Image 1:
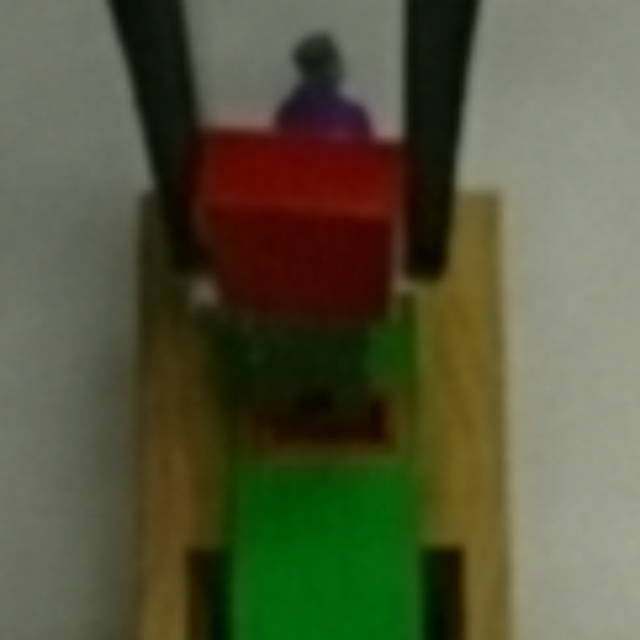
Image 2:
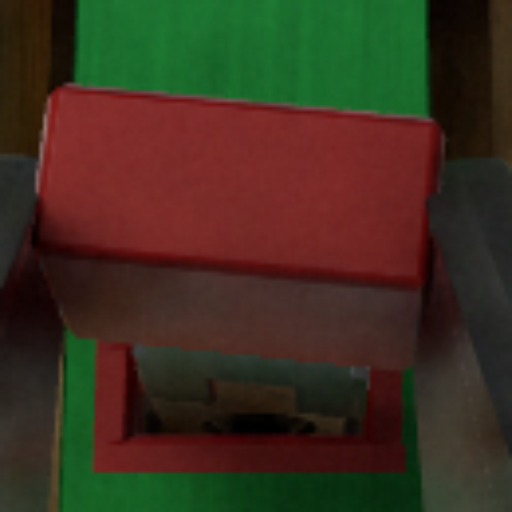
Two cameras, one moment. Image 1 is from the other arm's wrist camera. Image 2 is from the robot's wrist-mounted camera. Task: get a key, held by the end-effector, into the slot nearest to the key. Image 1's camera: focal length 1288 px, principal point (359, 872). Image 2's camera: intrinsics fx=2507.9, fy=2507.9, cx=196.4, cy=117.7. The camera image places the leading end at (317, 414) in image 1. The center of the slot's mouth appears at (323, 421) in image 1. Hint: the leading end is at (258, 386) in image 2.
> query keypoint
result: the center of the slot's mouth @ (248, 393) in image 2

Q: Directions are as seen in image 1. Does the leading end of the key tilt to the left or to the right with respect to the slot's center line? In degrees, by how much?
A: 1° right
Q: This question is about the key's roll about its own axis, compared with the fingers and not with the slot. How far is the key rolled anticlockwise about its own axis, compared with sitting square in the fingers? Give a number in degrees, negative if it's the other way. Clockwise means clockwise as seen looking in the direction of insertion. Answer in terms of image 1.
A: -5
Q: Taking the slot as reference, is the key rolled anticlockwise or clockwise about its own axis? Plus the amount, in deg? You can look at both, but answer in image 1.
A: 6° clockwise
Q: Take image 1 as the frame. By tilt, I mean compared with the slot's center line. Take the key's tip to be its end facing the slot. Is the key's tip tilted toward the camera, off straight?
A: Yes.
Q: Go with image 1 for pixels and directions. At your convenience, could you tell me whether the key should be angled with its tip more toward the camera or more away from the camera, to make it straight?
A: Away
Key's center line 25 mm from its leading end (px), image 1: (310, 315)
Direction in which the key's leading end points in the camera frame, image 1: [0.00, 0.15, 0.99]
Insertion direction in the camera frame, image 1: [-0.02, 0.11, 0.99]
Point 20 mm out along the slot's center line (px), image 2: (234, 318)
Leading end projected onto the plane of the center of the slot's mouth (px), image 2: (260, 393)
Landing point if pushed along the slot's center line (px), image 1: (317, 421)
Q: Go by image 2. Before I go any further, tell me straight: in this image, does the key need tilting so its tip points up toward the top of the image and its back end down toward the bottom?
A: No
